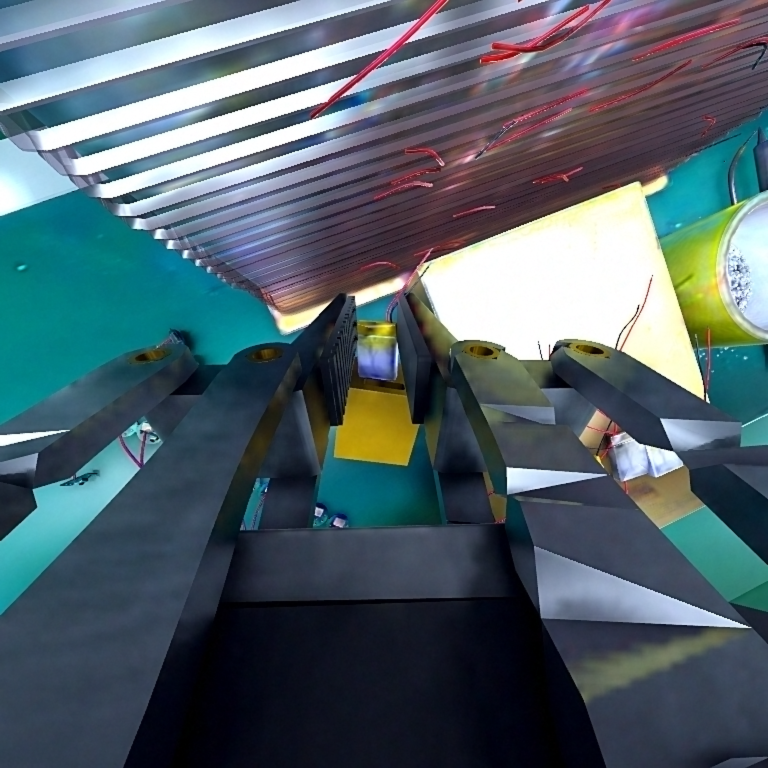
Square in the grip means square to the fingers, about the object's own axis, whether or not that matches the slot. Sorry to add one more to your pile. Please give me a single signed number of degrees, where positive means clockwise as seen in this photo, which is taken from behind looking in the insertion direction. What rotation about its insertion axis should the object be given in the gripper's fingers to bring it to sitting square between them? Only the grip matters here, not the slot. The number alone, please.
-15
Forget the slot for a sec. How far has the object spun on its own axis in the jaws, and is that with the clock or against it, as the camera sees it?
15 degrees with the clock
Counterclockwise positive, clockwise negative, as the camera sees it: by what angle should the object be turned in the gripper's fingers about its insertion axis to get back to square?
15°
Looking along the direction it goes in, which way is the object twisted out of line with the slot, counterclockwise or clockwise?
It's twisted 14° clockwise out of line.
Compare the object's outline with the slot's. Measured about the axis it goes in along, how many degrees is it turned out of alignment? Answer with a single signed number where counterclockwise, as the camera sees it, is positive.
-14 degrees
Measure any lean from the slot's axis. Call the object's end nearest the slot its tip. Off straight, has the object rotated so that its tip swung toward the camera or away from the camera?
Away from the camera
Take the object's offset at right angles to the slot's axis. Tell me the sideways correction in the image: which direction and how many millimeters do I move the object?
Right, 4 mm
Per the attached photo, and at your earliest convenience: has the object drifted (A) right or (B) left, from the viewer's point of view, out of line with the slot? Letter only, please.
B
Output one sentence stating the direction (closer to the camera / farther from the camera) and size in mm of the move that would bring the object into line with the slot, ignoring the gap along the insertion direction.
Move it 3 mm closer to the camera.
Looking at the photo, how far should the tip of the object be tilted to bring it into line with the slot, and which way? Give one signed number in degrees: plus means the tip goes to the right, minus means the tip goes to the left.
-10°
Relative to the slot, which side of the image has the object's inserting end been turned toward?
Right
